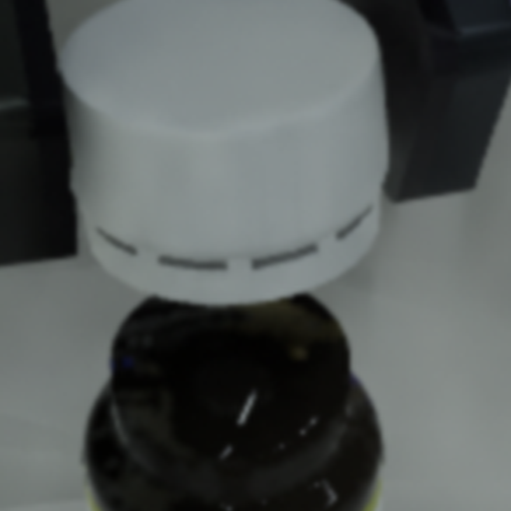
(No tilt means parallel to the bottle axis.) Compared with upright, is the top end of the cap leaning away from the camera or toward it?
away
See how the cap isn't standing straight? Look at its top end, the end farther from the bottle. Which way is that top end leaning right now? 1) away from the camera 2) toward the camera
1
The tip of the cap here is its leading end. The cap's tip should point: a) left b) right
a
